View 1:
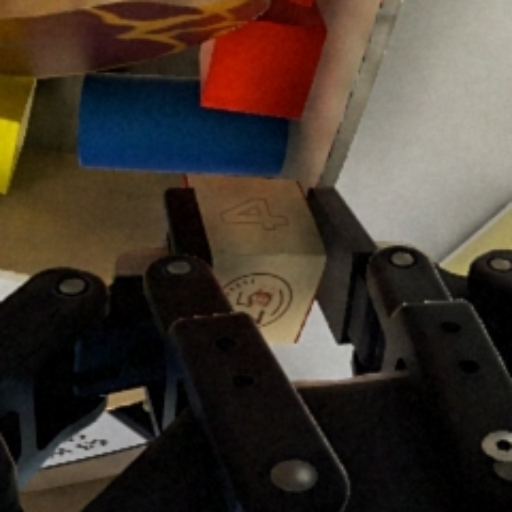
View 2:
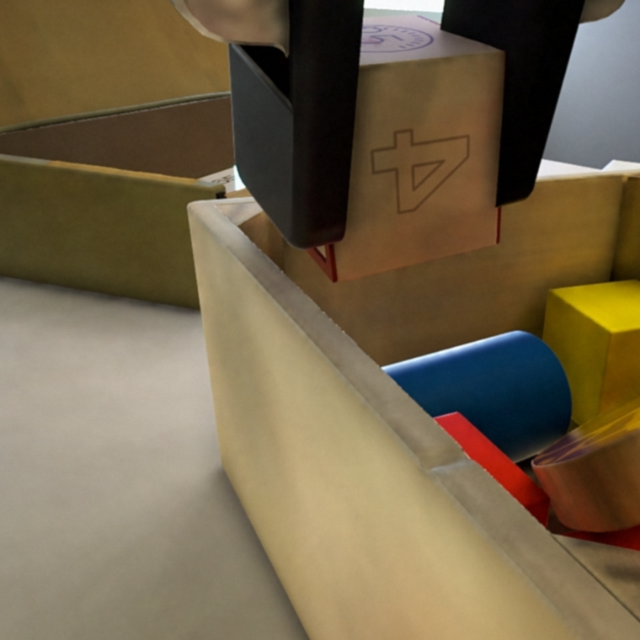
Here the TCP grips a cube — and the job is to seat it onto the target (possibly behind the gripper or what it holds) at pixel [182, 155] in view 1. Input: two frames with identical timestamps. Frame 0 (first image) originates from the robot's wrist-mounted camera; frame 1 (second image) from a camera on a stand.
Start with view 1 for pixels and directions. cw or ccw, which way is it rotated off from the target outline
cw
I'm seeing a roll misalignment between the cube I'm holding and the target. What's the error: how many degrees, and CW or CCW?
6.5° CW
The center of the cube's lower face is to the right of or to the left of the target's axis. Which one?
right
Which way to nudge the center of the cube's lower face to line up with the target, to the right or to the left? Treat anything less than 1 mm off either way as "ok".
left
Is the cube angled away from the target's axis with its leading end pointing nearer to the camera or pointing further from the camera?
further
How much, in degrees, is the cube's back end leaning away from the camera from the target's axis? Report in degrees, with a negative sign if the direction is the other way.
-5.7
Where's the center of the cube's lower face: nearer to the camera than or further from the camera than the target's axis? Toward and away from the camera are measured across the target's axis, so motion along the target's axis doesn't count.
nearer
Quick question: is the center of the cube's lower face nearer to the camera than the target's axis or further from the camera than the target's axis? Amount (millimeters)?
2.4 mm nearer
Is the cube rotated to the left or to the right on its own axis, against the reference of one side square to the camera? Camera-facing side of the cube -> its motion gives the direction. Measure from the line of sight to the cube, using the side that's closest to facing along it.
right
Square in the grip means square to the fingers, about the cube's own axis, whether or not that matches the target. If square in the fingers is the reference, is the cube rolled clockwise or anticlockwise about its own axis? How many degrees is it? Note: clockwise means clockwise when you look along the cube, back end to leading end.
6.9° clockwise
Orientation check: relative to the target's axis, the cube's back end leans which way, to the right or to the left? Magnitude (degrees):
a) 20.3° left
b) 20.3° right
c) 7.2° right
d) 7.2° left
c
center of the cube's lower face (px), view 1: (229, 221)
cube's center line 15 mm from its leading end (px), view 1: (239, 260)
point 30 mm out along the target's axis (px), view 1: (180, 227)
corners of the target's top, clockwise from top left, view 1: (76, 134), (288, 144), (283, 173), (77, 163)
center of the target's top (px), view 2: (426, 365)
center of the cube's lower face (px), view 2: (383, 229)
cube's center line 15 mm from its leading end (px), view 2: (379, 140)
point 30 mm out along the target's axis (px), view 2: (431, 219)
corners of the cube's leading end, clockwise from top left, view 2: (272, 214), (421, 186), (501, 246), (334, 285)
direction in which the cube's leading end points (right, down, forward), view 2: [-0.04, 0.78, 0.63]
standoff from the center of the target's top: 30.6 mm
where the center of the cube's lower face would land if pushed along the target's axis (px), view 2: (383, 387)
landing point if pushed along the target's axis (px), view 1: (225, 147)
